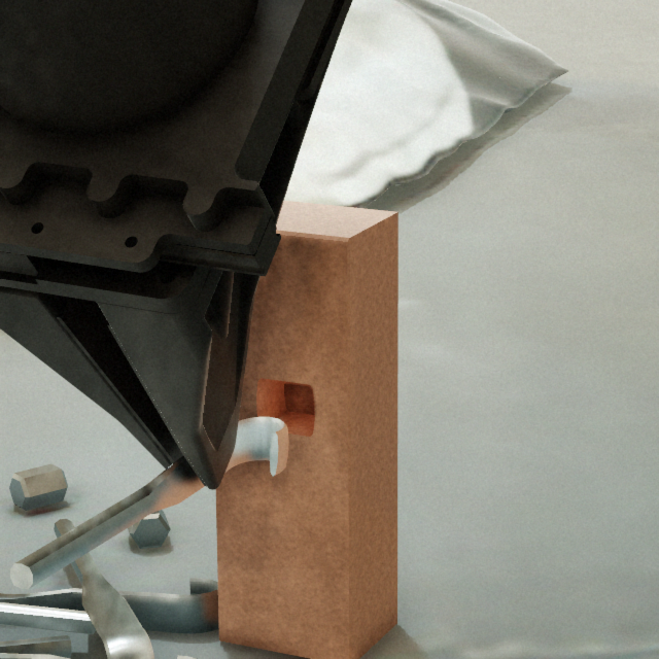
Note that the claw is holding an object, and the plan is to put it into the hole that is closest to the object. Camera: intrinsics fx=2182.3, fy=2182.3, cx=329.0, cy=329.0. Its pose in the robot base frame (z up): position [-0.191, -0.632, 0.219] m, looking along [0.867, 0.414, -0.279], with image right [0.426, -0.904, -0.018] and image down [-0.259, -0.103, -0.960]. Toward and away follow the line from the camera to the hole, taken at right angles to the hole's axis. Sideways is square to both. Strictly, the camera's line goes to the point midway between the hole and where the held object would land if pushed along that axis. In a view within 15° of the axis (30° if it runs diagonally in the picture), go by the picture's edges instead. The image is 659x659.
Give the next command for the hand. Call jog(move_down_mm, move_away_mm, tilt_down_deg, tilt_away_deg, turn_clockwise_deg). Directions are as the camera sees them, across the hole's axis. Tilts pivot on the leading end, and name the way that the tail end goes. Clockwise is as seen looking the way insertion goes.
jog(-4.6, -5.8, 1, 1, -3)

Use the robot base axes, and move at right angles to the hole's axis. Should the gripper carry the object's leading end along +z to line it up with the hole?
Yes

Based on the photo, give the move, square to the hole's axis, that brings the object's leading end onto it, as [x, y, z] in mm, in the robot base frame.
[0.0, -1.9, 7.1]

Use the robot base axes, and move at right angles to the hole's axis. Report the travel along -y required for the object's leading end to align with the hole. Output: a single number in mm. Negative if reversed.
2
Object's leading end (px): (274, 438)
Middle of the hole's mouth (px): (285, 407)
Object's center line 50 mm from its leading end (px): (168, 504)
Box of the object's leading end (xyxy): [260, 415, 289, 461]
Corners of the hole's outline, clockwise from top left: (256, 377), (314, 385), (314, 437), (257, 428)
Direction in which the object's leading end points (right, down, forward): [0.43, -0.23, 0.87]
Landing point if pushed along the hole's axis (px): (278, 435)
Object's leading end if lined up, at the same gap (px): (281, 410)
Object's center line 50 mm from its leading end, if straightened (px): (168, 510)
